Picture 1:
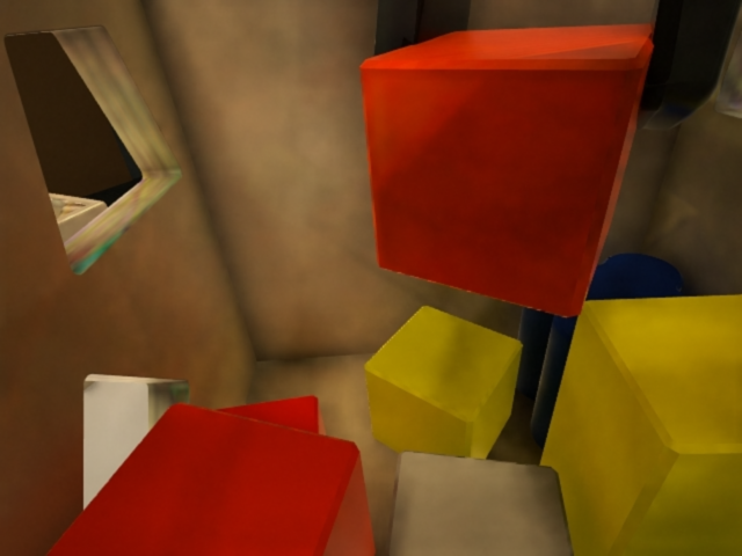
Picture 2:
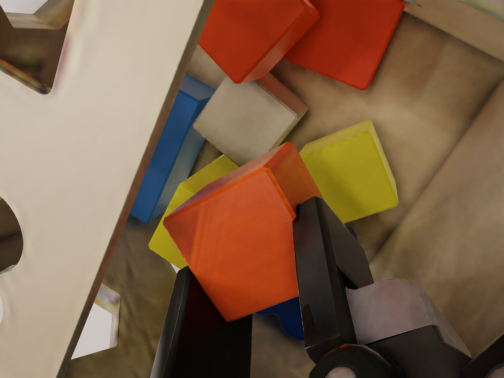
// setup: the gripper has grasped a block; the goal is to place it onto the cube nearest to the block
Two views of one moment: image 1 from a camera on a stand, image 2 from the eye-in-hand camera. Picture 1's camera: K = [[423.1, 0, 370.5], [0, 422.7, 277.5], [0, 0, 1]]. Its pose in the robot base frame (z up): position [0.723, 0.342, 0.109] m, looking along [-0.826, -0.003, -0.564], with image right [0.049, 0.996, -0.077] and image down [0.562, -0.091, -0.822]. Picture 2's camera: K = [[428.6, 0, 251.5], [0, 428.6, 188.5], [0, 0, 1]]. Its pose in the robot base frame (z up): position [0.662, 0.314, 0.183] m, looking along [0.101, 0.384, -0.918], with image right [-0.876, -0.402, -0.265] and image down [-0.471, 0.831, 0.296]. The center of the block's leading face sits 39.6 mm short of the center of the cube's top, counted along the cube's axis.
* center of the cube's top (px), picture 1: x=444, y=352
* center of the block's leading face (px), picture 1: x=497, y=245
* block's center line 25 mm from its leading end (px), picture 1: x=514, y=70
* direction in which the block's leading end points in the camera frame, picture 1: [0.08, 0.82, 0.56]
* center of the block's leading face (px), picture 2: x=271, y=208
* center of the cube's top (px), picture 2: x=344, y=183
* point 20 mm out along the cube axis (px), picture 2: x=340, y=201
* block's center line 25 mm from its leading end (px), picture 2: x=247, y=245
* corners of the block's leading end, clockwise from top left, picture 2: x=204, y=185, x=291, y=139, x=342, y=232, x=254, y=269
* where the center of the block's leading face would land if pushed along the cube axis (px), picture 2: x=296, y=171
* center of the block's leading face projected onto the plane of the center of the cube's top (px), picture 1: x=480, y=408

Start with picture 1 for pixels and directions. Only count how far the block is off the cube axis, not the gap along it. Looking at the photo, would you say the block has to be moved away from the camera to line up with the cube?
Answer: Yes

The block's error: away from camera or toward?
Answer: Toward the camera.

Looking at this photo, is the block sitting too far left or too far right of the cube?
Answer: It's sitting too far right.

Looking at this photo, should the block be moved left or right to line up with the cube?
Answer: It should be moved left.

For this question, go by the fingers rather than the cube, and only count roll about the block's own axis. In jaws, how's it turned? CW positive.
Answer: +4°

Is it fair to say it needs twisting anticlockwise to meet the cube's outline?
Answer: No
